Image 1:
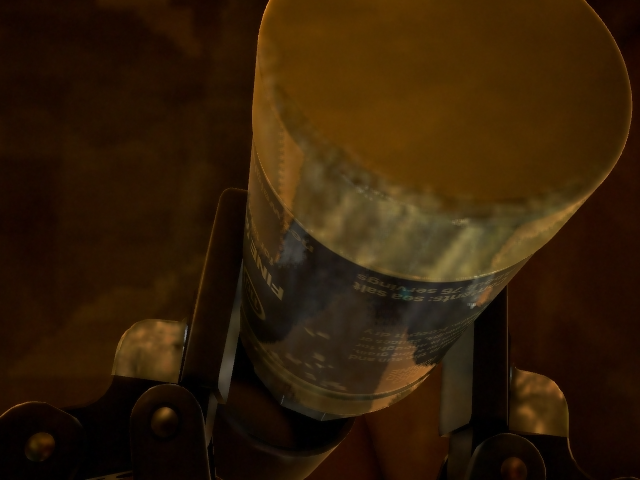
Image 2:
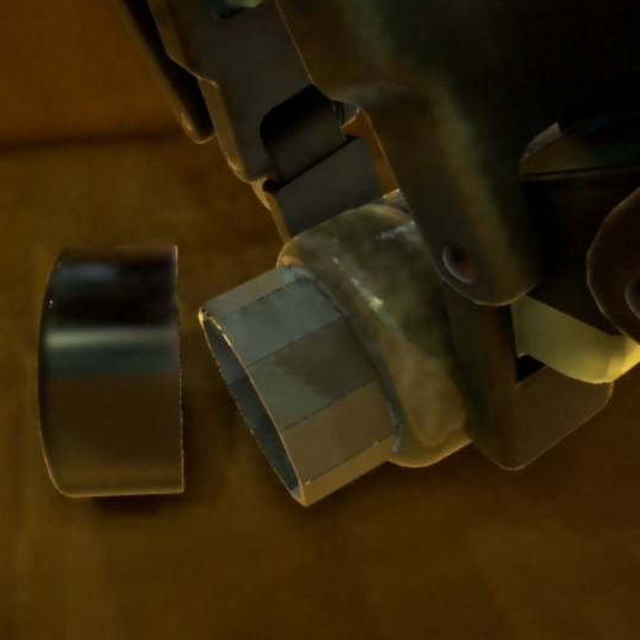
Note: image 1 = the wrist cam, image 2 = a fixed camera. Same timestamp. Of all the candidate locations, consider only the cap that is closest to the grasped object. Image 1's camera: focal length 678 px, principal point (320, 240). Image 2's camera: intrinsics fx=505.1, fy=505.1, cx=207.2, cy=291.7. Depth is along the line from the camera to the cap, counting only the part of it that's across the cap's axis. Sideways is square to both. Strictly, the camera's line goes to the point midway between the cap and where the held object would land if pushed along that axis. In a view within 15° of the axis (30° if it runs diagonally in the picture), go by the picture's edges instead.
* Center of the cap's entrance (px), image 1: (282, 373)
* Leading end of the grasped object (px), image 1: (327, 342)
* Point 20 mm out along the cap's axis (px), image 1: (317, 327)
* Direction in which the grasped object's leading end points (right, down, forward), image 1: [-0.13, 0.47, 0.87]
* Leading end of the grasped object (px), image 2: (247, 402)
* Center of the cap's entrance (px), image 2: (180, 364)
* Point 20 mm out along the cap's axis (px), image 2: (288, 360)
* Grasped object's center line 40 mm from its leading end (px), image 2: (434, 302)
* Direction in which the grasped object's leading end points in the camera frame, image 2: [-0.89, 0.44, -0.14]
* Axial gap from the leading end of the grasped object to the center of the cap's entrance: 11.6 mm
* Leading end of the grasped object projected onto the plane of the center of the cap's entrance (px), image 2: (181, 405)
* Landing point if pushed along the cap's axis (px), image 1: (307, 368)

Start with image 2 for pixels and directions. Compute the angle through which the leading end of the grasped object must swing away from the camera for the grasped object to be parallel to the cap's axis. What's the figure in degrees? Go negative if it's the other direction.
1.2

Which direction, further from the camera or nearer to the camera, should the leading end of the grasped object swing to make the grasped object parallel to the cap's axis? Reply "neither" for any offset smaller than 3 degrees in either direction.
neither

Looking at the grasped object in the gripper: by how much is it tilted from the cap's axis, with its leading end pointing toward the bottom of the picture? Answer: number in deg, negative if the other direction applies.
25.1

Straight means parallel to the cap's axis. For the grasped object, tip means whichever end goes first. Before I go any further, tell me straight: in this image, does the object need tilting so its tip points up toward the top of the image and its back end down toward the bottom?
Yes

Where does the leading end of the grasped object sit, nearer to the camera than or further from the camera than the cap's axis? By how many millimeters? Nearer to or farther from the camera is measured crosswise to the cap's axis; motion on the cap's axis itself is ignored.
Nearer, 2.6 mm

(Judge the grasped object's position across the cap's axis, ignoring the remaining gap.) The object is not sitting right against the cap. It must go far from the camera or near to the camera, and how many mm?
Far from the camera, by 2.6 mm.

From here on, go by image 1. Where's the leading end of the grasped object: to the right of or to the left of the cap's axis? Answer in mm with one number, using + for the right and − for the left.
4.0

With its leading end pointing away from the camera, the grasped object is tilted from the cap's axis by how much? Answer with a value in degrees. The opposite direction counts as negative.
24.4
